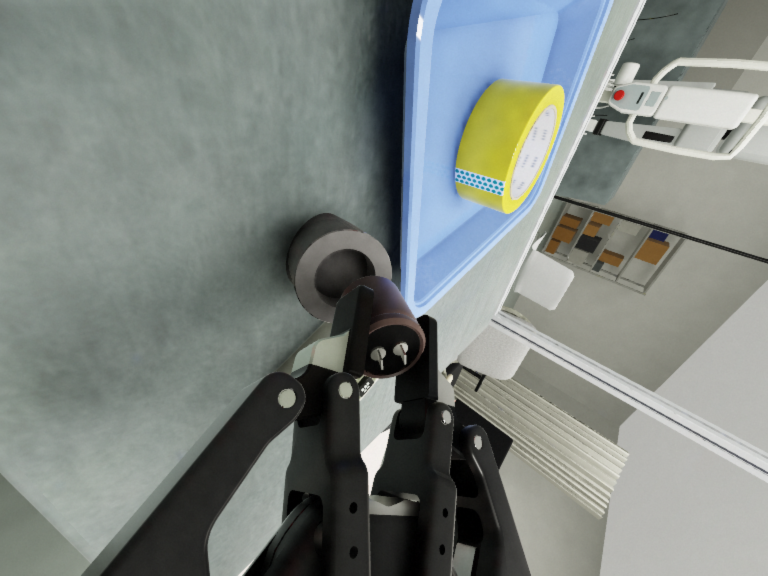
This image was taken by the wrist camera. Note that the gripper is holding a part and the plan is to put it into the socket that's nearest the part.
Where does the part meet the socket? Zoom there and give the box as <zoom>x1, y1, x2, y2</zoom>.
<zoom>270, 220, 440, 390</zoom>
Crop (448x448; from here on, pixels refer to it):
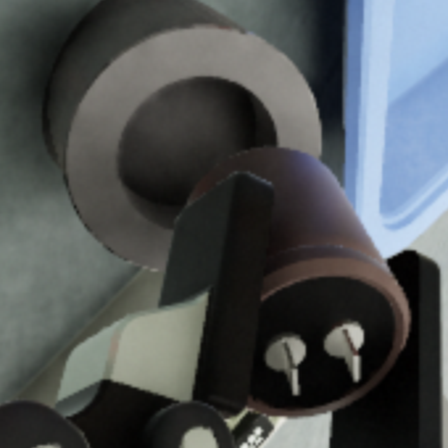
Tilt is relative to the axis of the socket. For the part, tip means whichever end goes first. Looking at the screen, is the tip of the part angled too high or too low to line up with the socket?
Too high
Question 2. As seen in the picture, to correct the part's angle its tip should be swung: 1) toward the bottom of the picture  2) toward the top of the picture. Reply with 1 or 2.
1
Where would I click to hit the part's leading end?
(263,217)
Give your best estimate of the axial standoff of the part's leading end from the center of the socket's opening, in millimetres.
14.9 mm
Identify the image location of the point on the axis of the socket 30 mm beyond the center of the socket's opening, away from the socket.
(243,214)
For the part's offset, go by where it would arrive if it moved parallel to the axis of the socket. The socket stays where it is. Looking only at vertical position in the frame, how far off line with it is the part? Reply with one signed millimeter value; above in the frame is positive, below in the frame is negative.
-8.7 mm
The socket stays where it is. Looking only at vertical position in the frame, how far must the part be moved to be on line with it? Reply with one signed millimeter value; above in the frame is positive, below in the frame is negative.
+8.7 mm
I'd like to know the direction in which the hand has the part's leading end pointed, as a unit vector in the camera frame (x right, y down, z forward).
[-0.25, -0.49, 0.83]
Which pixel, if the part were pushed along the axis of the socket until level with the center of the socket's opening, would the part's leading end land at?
(240,189)
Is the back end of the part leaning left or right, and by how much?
Left, 6.5°
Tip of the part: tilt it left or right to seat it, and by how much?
Left by 6.5°
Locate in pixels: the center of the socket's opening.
(200,157)
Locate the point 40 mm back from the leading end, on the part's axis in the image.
(317,352)
